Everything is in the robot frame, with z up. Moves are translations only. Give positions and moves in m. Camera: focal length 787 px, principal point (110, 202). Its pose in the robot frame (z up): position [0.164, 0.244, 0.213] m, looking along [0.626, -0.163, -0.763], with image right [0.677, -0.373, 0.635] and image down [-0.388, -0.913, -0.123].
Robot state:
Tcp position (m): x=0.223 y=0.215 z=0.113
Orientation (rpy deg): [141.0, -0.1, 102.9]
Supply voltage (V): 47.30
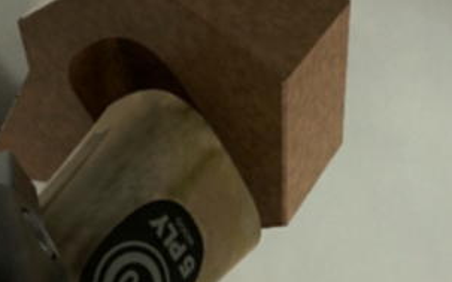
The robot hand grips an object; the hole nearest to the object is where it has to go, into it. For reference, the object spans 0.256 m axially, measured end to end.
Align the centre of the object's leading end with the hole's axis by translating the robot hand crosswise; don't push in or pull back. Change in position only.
x=-0.002 y=0.007 z=-0.011
